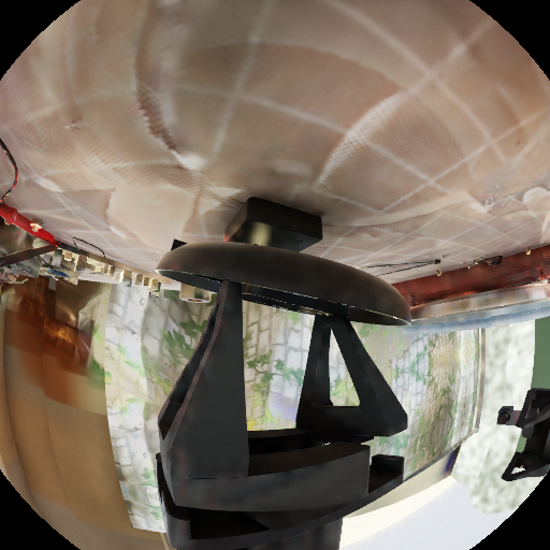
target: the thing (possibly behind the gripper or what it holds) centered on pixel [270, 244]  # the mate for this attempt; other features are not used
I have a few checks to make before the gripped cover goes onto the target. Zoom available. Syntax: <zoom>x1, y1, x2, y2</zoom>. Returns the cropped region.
<zoom>120, 100, 450, 430</zoom>
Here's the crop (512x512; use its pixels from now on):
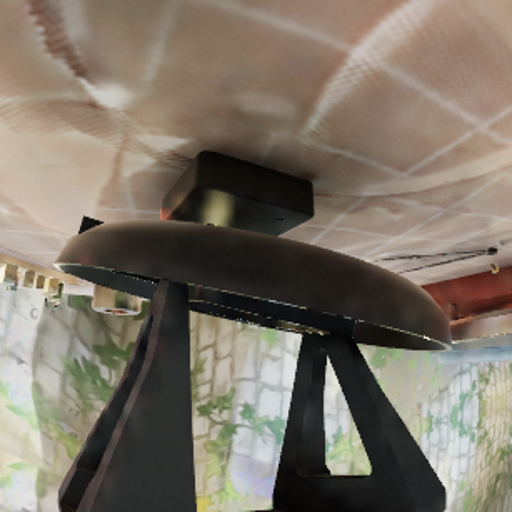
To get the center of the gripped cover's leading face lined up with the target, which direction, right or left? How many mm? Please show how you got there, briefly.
Leading end at (252, 276), target at (232, 224)
Gap along the axis ≈ 22.1 mm
Pushed straight on, it lands at (252, 216)
Its miss has a component of 20.3 px right
Scale that way ≈ 2.75 px/mm
Offset = 20.3 / 2.75 = 7.4 mm
So: left, 7.4 mm
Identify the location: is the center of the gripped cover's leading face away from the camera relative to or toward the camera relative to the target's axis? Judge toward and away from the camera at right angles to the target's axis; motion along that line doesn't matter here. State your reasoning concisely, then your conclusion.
Leading end at (252, 276), target at (232, 224)
Gap along the axis ≈ 22.1 mm
Pushed straight on, it lands at (252, 216)
Its miss has a component of 8.4 px toward the camera
Scale that way ≈ 1.06 px/mm
Offset = 8.4 / 1.06 = 7.9 mm
So: toward
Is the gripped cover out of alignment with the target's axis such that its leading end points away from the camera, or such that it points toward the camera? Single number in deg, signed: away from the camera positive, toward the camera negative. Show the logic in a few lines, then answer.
If it were straight, the gripped cover would be seen about 76° from end-on
It's seen about 81° from end-on
Its tail end leans 81 - 76 = 5° away from the camera, so its leading end points toward the camera
So: -5
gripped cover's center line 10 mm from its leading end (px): (246, 306)
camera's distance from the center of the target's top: 13.5 cm
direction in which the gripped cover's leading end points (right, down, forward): [0.21, -0.96, 0.17]
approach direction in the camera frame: [0.02, -0.97, 0.25]
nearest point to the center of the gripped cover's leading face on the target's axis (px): (231, 281)
